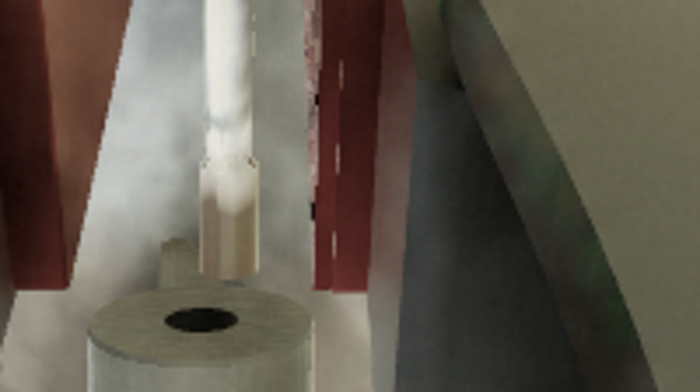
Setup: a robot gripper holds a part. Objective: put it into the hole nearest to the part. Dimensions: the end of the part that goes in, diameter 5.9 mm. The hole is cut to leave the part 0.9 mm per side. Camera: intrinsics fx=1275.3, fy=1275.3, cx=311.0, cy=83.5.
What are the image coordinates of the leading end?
x=229, y=270
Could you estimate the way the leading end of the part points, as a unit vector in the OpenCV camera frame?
[-0.01, 0.99, 0.17]
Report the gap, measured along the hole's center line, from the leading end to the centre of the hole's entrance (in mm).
5.9 mm
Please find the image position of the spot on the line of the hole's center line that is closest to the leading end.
x=201, y=265
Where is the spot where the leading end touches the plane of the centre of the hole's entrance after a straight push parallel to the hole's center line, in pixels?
x=229, y=326
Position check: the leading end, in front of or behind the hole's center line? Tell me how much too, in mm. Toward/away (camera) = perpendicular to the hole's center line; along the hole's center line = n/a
In front, 2.1 mm
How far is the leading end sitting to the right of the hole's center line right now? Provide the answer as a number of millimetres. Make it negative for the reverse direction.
2.8
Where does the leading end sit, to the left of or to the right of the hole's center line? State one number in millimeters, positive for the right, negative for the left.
2.8
